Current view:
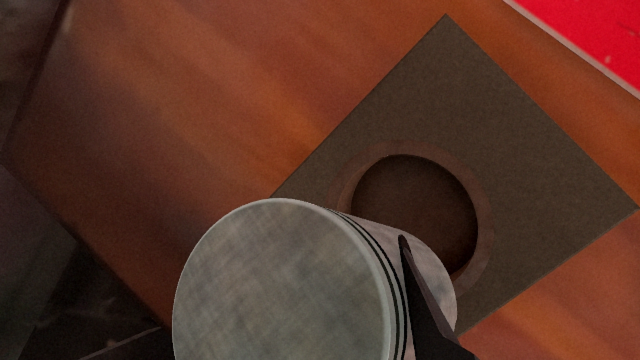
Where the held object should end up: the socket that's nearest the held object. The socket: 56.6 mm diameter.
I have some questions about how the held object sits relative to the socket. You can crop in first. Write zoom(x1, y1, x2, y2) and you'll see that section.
zoom(190, 40, 510, 360)
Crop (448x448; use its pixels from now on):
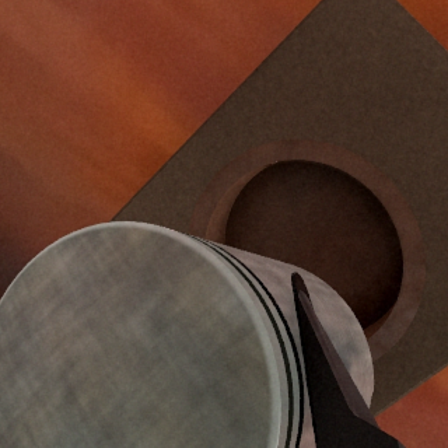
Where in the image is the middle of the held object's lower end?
x=257, y=374
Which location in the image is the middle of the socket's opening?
x=298, y=260
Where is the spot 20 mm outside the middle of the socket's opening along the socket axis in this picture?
x=278, y=277
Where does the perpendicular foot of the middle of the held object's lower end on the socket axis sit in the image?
x=264, y=288
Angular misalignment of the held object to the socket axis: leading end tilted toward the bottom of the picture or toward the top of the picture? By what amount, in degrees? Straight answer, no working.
17.1 degrees down
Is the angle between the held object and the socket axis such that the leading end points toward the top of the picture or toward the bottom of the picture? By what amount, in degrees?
17.1 degrees down
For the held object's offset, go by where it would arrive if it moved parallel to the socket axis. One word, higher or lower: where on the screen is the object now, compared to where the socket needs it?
lower
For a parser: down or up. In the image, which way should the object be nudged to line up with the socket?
up
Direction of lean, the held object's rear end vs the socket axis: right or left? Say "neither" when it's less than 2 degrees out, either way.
Left
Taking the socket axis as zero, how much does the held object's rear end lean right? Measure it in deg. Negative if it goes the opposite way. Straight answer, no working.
-3.2
